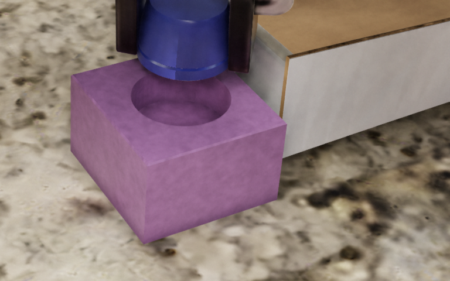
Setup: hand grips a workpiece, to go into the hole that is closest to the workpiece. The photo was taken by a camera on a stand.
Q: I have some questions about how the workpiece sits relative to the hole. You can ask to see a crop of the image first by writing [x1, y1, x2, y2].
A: [80, 0, 280, 200]
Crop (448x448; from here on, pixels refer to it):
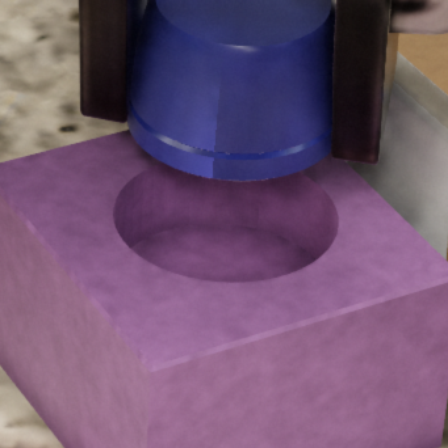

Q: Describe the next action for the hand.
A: Shift the workpiece 12.6 mm toward the viewer. Then push it straight in.

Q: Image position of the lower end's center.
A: (234, 125)

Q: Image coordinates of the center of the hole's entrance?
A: (226, 216)

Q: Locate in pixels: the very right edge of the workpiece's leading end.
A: (342, 132)

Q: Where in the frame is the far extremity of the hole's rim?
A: (230, 153)

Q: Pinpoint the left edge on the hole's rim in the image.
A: (112, 208)

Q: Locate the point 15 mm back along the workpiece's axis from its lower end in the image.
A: (240, 38)

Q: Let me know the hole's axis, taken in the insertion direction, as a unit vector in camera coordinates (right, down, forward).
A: [-0.08, 0.80, 0.60]

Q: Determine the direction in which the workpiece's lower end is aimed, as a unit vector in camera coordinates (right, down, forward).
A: [-0.07, 0.79, 0.61]

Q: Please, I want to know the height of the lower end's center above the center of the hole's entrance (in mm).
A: 7.6 mm

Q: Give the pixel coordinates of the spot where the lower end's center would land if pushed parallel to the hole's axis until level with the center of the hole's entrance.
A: (231, 167)

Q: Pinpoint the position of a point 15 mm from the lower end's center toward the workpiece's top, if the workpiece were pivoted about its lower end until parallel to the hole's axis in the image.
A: (240, 38)

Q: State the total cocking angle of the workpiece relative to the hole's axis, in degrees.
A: 0.6 deg
